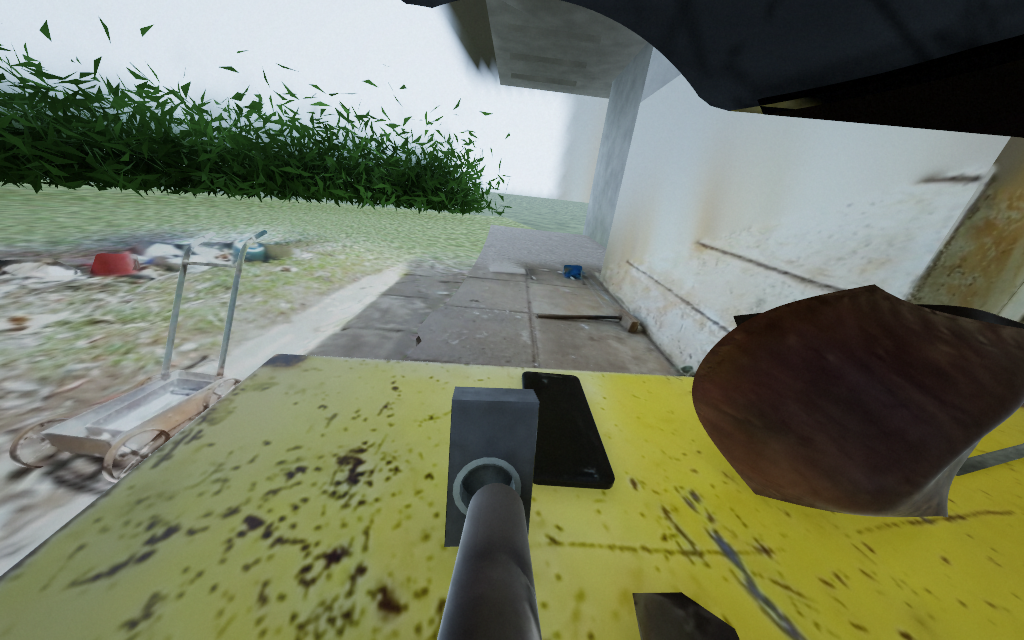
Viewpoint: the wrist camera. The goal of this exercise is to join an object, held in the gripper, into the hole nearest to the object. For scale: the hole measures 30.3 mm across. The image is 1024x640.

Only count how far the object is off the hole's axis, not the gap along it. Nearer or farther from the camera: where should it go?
nearer
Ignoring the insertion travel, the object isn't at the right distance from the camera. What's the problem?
It's too far from the camera.
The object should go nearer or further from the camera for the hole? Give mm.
Nearer, 8.2 mm.
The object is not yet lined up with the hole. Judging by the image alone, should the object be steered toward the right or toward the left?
Toward the left
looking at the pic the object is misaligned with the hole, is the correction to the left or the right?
to the left
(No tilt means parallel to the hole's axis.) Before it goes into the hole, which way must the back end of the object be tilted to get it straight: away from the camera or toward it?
The back end must be tilted 14° away from the camera.
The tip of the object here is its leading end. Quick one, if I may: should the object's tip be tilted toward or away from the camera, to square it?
Toward
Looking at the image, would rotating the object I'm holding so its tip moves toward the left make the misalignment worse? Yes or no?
No
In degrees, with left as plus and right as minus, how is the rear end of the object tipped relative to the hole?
+4°
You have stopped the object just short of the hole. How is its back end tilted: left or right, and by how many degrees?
Left, 4°
